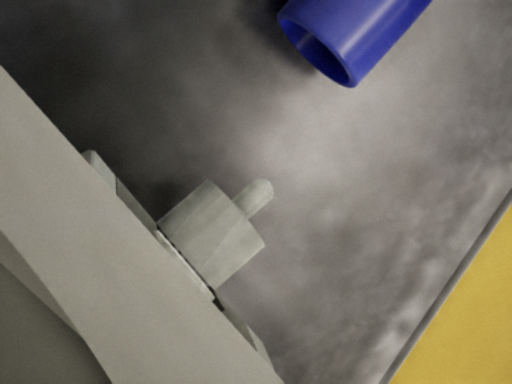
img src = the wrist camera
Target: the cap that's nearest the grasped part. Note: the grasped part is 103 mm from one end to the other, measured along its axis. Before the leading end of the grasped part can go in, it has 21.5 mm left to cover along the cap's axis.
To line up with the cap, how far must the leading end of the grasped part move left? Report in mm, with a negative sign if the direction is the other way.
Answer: 8.9
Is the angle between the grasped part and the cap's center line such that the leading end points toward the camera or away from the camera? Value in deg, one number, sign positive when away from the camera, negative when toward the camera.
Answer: 9
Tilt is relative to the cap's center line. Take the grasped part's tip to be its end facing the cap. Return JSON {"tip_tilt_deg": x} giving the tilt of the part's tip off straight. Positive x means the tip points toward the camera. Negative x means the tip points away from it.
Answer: {"tip_tilt_deg": -9}
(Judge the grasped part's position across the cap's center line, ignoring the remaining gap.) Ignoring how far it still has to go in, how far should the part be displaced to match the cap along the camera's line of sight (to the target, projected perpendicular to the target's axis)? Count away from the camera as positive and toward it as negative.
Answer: +5.3 mm
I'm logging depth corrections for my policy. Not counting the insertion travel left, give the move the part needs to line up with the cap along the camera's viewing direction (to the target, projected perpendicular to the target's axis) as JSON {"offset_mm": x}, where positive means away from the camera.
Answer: {"offset_mm": 5.3}
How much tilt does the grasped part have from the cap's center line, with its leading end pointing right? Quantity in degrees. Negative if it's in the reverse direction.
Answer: 7
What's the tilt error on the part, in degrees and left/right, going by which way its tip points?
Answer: 7° right
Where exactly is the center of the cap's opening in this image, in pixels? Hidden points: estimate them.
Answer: (315, 52)
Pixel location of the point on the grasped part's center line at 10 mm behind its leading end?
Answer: (222, 224)
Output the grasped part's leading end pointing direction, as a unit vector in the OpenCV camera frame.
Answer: [0.75, -0.64, 0.15]
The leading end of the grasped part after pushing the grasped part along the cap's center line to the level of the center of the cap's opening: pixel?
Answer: (360, 83)
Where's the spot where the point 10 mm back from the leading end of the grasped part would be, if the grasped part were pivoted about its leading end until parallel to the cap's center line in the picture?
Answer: (228, 229)
